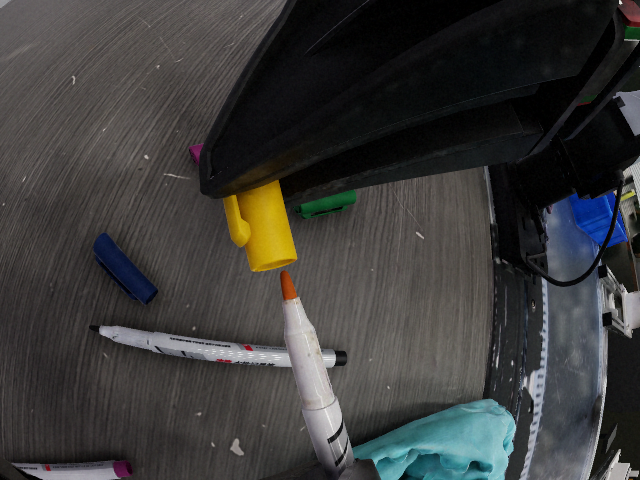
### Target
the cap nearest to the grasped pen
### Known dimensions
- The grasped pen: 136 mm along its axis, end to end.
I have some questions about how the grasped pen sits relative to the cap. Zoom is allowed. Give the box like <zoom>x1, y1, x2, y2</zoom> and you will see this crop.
<zoom>190, 250, 350, 410</zoom>
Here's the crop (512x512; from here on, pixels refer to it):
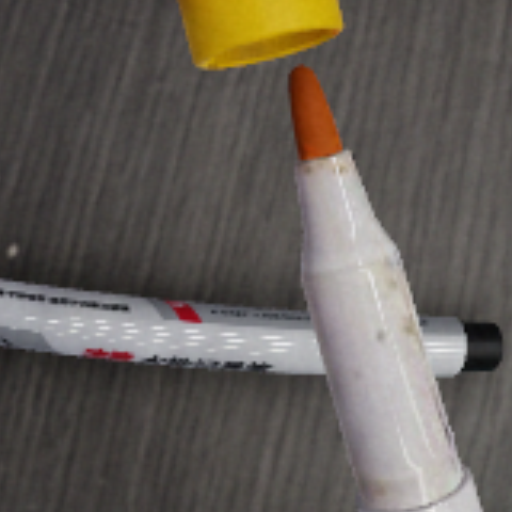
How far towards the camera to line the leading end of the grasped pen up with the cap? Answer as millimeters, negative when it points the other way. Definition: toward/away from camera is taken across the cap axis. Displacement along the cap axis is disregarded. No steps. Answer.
8
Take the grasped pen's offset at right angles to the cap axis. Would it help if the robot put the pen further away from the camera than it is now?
No
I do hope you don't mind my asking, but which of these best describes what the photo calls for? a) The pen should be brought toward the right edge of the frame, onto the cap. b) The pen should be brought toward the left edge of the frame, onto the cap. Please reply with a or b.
b
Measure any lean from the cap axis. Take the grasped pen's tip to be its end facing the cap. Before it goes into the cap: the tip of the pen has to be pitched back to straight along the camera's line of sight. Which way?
Away from the lens
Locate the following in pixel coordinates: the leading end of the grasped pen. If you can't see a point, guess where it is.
(299, 65)
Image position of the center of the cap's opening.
(269, 49)
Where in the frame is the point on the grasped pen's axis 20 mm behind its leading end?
(361, 308)
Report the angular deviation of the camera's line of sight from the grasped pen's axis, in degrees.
88
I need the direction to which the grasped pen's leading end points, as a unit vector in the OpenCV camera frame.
[-0.24, -0.96, 0.12]
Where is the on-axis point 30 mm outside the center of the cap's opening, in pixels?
(387, 458)
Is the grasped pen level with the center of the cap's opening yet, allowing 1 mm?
yes
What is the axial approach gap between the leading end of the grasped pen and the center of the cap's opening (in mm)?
1
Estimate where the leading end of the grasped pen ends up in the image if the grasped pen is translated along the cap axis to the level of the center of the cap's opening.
(297, 58)
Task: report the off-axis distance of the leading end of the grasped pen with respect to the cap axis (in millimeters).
9
